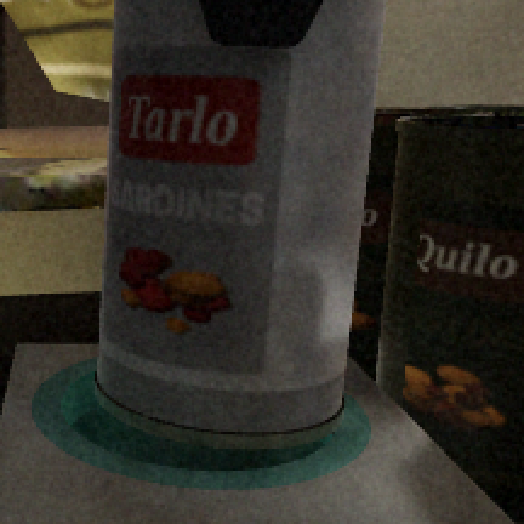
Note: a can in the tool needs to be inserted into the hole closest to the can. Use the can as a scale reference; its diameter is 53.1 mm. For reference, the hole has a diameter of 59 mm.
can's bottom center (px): (215, 395)
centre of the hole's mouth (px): (195, 404)
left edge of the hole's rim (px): (63, 394)
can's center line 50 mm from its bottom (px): (233, 166)
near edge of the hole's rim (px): (190, 469)
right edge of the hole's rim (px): (335, 415)
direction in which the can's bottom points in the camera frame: [-0.03, 0.98, 0.20]
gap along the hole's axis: 2.5 mm
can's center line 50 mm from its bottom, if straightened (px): (225, 166)
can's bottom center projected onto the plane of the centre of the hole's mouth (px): (214, 405)
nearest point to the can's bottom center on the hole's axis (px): (195, 394)

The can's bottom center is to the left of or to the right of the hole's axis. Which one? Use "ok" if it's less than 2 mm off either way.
right

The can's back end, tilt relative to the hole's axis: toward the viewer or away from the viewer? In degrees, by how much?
away, 2°

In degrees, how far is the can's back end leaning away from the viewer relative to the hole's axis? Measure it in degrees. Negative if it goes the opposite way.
2

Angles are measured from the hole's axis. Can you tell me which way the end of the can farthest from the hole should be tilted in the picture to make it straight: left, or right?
Left

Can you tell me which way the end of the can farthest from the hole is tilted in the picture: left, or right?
Right
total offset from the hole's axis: 4.3 mm
